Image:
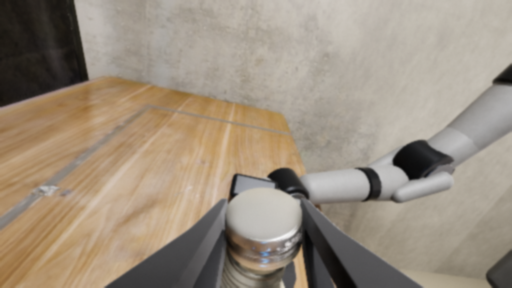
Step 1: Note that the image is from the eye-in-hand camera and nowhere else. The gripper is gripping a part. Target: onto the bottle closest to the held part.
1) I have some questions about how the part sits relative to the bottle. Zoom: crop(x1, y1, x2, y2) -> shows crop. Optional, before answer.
crop(200, 178, 310, 288)
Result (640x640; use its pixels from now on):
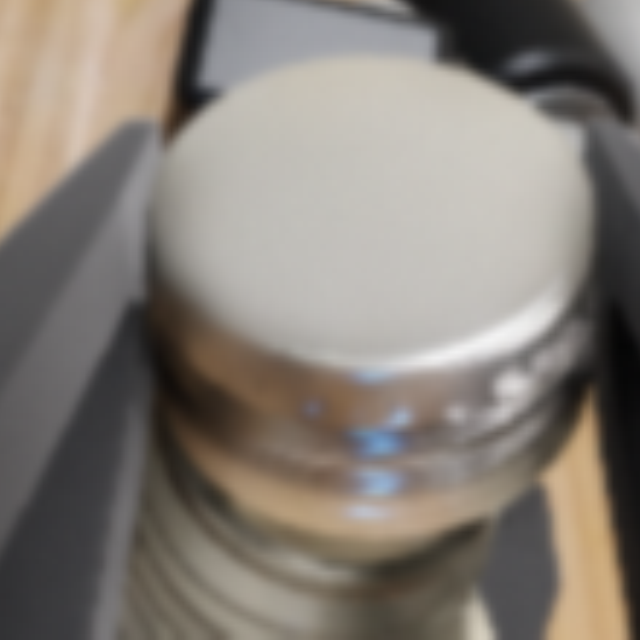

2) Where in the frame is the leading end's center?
(370, 333)

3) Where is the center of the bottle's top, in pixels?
(336, 403)

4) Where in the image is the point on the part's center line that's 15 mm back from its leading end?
(371, 203)

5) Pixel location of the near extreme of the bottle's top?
(279, 564)

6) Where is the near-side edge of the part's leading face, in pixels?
(305, 529)

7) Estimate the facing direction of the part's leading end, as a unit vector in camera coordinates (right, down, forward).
[0.01, 0.90, 0.43]

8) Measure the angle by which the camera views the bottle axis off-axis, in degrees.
40°

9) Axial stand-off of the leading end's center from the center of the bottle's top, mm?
10.2 mm

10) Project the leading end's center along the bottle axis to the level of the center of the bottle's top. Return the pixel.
(343, 409)

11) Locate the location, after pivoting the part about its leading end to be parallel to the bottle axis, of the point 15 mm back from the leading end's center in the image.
(414, 209)

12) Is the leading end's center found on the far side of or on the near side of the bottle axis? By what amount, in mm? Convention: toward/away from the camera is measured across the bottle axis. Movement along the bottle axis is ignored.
near side, 0.3 mm

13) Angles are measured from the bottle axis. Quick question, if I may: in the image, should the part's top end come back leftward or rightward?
It should come back 14° rightward.

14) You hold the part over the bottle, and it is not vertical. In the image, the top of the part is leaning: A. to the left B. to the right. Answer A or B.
A
